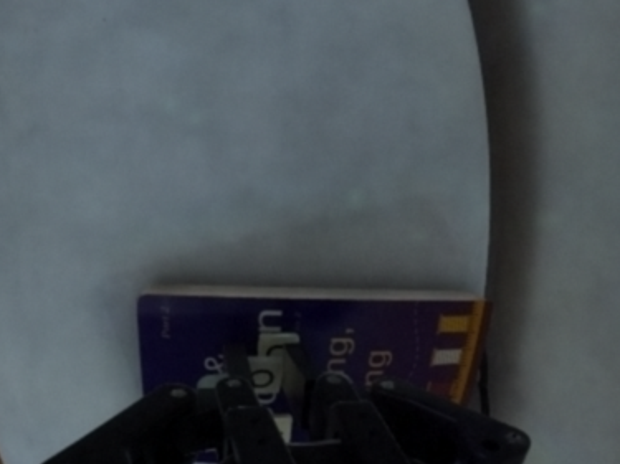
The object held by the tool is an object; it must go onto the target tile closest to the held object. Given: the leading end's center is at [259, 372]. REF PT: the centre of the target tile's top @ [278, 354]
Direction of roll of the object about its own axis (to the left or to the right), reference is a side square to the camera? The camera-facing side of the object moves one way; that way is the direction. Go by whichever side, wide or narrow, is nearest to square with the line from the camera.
right
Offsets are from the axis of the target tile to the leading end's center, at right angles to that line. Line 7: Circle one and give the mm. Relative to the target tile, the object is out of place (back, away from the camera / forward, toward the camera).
Back, away from the camera, 1.9 mm
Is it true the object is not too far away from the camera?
No
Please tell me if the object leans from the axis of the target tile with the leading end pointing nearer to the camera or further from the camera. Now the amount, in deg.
nearer, 11.3 degrees
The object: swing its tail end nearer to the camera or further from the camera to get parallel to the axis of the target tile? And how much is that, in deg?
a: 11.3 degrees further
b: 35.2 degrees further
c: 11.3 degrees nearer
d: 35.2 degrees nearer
c
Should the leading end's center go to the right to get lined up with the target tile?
yes
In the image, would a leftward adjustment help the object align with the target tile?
No
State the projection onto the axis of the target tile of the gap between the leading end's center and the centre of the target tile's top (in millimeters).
12.1 mm
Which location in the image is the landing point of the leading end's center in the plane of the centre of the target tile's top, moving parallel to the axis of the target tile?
[259, 360]
